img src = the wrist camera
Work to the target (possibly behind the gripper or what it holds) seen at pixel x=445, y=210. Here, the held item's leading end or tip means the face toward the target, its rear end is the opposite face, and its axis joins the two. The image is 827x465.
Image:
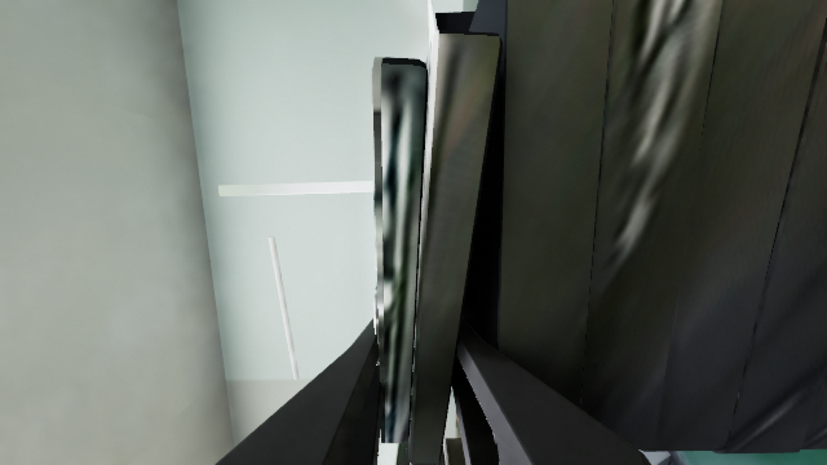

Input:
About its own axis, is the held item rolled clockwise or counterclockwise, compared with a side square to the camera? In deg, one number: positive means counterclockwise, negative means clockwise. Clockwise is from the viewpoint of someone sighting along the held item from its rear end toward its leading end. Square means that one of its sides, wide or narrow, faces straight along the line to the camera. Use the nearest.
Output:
-18

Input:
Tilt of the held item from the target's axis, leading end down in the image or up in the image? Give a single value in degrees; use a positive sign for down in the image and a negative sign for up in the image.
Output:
+3

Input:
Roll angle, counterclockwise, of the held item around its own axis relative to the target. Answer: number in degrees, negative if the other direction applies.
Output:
-15

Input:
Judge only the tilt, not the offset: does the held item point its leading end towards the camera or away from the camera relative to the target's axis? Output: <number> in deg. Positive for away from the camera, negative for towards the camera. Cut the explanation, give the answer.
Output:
+2

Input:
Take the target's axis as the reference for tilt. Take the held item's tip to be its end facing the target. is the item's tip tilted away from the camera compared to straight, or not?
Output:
yes

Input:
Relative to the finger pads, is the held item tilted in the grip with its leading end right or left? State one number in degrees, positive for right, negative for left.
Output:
+86
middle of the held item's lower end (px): (429, 212)
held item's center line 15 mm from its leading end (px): (410, 212)
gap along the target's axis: 13.0 mm
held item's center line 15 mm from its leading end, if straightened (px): (410, 213)
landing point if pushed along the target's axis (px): (445, 212)
